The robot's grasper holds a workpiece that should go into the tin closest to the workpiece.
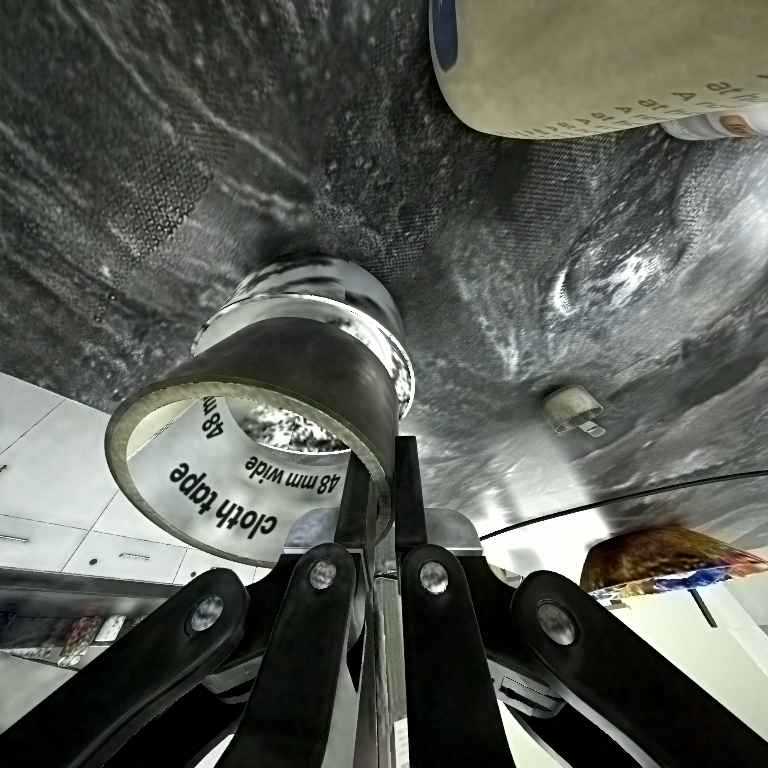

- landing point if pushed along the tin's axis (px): (312, 381)
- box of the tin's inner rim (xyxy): [193, 299, 410, 452]
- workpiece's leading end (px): (306, 408)
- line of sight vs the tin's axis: 46°
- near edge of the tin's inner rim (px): (328, 303)
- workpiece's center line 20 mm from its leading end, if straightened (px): (299, 443)
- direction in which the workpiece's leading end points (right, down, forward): [0.05, -0.49, 0.87]
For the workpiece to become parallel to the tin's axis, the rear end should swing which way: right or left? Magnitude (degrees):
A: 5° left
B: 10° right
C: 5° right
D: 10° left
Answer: B
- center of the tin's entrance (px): (310, 396)
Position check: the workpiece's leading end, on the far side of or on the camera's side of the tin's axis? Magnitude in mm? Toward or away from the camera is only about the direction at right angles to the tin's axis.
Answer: 11.6 mm to the camera's side
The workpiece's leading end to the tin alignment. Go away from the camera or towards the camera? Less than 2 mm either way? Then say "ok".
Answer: away
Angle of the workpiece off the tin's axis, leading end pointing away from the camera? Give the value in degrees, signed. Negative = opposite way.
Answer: 10
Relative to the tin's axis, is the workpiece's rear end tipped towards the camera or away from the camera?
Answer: towards
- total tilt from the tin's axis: 15°
